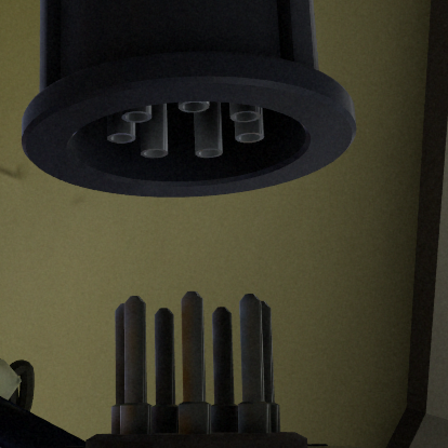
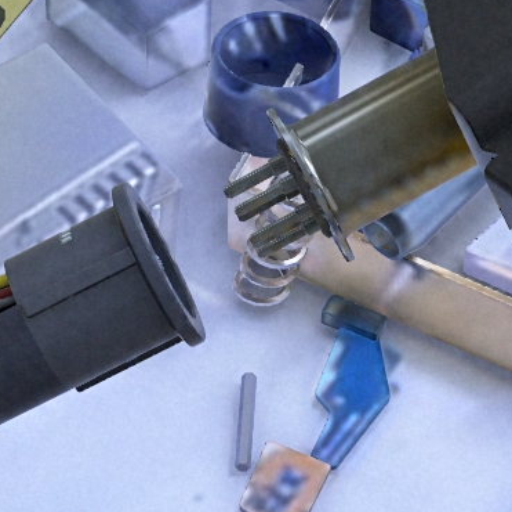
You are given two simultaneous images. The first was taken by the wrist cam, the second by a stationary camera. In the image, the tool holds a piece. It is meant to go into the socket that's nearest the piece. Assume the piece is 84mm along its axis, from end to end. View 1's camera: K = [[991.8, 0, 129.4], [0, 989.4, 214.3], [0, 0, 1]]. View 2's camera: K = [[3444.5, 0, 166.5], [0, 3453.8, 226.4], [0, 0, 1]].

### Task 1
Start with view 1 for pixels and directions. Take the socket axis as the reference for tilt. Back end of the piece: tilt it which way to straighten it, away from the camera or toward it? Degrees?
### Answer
Toward the camera, 4°
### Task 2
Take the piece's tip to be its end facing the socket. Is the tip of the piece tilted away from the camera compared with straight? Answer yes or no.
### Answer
no
